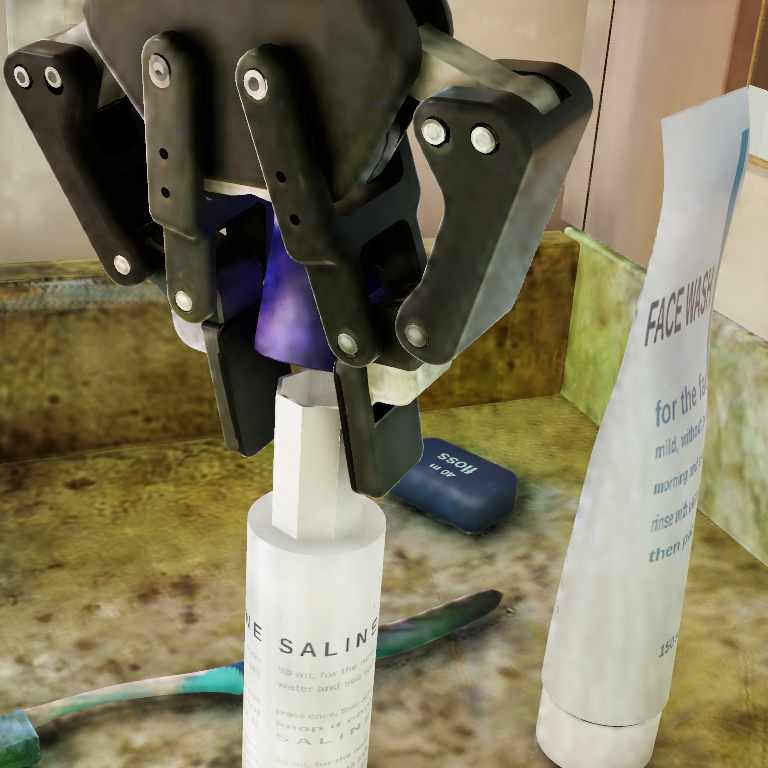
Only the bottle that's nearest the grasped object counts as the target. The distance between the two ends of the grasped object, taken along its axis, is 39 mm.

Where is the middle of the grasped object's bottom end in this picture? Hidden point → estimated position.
[326, 358]
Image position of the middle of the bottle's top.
[323, 387]
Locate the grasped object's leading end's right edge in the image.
[399, 370]
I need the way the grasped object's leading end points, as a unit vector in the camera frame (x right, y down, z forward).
[-0.17, 0.97, 0.18]
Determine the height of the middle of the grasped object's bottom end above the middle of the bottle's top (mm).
6.6 mm
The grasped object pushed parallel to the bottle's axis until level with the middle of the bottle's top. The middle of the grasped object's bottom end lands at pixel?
[325, 384]
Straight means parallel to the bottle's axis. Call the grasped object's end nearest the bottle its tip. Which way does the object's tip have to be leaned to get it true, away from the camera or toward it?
Away
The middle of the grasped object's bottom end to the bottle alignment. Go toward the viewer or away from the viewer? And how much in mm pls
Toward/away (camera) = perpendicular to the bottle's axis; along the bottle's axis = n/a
toward, 2.2 mm
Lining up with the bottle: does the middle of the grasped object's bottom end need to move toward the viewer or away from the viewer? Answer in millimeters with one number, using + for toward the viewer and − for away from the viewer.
2.2
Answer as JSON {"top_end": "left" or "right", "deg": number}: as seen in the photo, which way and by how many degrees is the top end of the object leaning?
{"top_end": "right", "deg": 6}
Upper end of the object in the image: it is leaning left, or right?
right
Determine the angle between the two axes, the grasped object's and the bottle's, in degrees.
15°
